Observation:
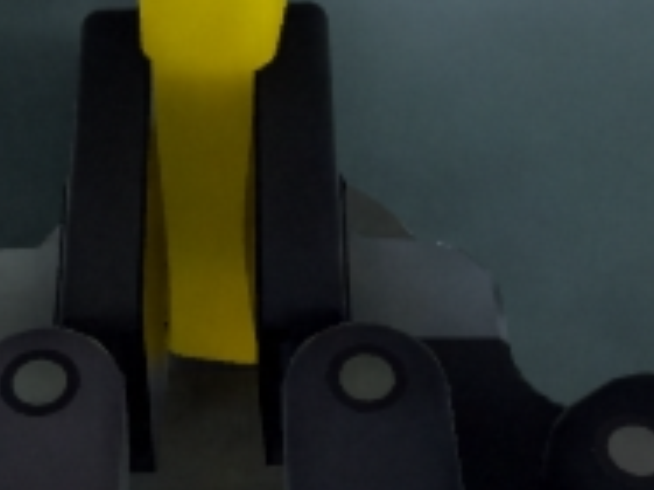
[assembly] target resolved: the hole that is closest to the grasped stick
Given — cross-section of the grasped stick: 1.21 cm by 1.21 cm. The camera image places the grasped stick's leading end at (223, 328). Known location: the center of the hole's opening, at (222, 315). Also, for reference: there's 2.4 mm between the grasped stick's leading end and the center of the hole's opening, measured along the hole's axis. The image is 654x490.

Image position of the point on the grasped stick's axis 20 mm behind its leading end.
(219, 174)
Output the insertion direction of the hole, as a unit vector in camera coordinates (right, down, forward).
[0.10, 0.80, 0.59]
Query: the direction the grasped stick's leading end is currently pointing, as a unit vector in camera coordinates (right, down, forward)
[0.04, 0.86, 0.50]
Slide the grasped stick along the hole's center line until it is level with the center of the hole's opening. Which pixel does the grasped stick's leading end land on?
(225, 344)
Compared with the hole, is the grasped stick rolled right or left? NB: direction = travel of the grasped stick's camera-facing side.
left
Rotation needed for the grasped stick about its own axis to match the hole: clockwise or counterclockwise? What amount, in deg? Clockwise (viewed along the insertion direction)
9 deg counterclockwise
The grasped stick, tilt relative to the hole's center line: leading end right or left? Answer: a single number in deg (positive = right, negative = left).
-4
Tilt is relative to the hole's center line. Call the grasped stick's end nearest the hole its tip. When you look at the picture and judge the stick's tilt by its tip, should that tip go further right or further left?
The tip should go further right.
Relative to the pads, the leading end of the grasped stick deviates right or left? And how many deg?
0 deg
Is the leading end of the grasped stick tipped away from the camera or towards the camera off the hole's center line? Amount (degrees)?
6 deg towards
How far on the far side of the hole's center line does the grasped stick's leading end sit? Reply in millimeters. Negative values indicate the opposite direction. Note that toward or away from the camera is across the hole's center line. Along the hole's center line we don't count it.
-3.7
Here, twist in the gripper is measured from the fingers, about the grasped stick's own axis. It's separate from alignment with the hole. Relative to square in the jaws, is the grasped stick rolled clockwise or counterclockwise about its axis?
clockwise
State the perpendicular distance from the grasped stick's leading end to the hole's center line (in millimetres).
3.7
